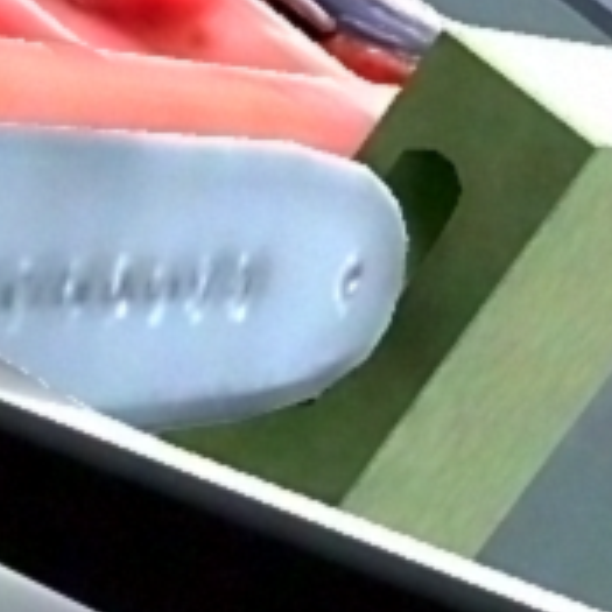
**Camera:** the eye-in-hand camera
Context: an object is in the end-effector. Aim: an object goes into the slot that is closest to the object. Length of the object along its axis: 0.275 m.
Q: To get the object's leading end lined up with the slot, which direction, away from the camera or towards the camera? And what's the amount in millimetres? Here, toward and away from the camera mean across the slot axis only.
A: 3.3 mm away
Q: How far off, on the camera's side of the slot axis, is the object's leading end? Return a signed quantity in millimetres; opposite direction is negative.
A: 3.3
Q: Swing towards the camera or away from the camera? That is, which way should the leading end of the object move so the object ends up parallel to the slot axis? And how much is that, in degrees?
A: 0°
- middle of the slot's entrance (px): (360, 280)
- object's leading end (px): (389, 279)
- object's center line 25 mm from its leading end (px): (262, 282)
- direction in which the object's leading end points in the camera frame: [0.45, 0.02, 0.89]
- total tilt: 1°
